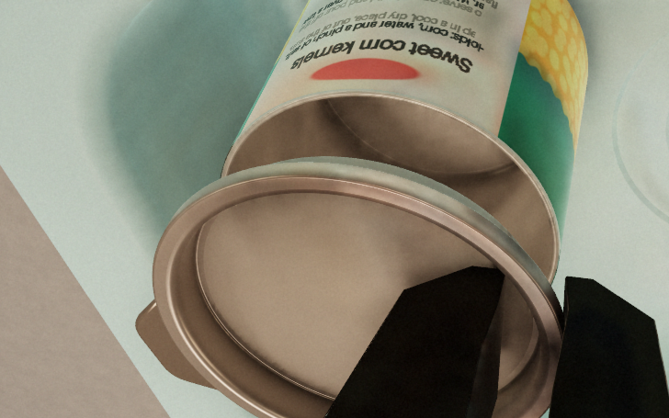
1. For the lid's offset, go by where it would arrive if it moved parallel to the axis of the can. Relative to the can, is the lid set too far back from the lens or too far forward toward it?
Too far forward toward the lens, 8 mm.
